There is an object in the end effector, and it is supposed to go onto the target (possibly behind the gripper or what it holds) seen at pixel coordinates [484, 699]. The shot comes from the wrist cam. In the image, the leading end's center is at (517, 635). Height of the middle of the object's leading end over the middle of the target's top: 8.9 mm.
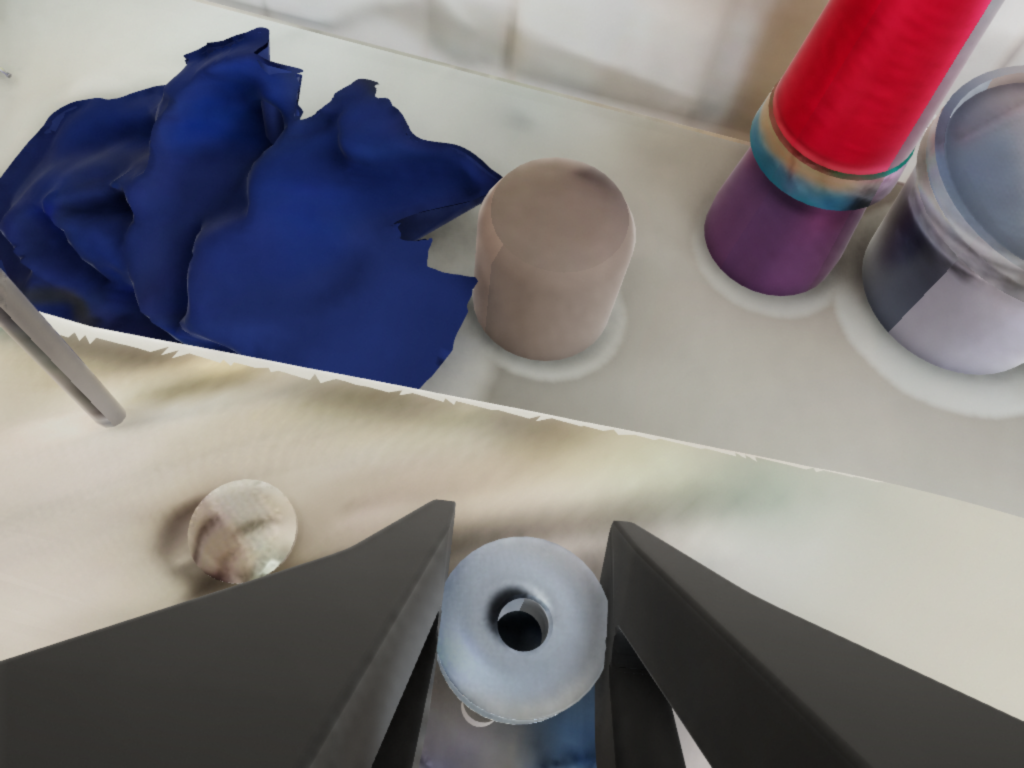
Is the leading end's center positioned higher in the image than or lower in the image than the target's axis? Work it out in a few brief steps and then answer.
Leading end at (517, 635), target at (484, 699)
Gap along the axis ≈ 8.9 mm
Pushed straight on, it lands at (512, 644)
Its miss has a component of 54.9 px toward the top of the picture
Scale that way ≈ 7.87 px/mm
Offset = 54.9 / 7.87 = 7.0 mm
Answer: higher
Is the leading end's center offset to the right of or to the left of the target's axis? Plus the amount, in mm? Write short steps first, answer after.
Leading end at (517, 635), target at (484, 699)
Gap along the axis ≈ 8.9 mm
Pushed straight on, it lands at (512, 644)
Its miss has a component of 28.0 px right
Scale that way ≈ 7.48 px/mm
Offset = 28.0 / 7.48 = 3.7 mm
Answer: right, 3.7 mm
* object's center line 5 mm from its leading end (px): (521, 629)
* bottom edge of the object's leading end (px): (518, 724)
